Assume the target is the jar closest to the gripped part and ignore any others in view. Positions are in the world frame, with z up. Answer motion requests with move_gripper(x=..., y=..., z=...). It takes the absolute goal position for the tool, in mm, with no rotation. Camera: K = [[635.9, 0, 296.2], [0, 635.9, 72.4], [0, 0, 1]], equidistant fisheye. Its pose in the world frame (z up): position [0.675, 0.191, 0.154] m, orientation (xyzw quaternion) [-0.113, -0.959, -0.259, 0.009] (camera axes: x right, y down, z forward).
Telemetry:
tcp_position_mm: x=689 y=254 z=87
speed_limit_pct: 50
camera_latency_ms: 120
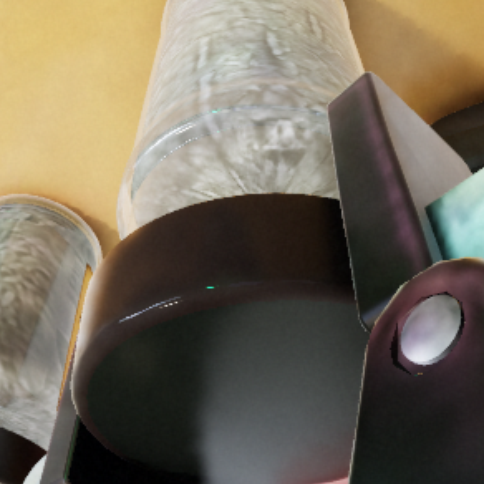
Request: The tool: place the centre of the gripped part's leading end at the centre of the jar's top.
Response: move_gripper(x=689, y=256, z=68)

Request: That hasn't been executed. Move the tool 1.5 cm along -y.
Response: move_gripper(x=689, y=239, z=87)

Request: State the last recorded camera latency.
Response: 120 ms
